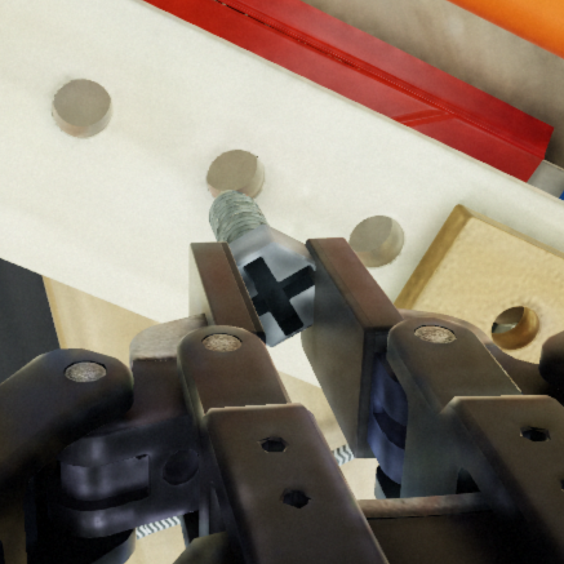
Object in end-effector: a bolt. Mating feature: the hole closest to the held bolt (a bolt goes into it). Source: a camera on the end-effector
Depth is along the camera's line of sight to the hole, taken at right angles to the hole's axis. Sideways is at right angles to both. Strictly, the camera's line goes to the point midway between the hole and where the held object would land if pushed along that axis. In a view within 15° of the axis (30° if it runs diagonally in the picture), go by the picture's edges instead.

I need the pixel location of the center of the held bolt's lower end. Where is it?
(228, 204)

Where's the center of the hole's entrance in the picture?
(235, 178)

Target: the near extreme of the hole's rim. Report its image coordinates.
(224, 153)

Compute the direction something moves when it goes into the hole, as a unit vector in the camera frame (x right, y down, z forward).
[-0.04, -0.36, 0.93]

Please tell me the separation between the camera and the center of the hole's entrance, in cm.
23.3 cm

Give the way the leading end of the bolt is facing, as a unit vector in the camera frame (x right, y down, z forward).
[-0.03, -0.32, 0.95]

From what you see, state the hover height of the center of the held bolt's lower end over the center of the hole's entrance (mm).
18.9 mm

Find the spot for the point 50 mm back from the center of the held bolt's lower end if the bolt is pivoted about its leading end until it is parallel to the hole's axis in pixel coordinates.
(274, 304)

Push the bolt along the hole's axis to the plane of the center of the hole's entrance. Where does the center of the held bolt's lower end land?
(216, 177)

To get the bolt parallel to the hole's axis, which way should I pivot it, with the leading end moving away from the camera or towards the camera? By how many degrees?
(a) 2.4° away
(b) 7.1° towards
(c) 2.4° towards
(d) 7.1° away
c

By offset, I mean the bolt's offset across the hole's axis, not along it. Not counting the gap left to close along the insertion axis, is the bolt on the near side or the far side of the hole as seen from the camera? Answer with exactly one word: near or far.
near

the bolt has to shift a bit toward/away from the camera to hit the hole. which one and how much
away, 2.3 mm
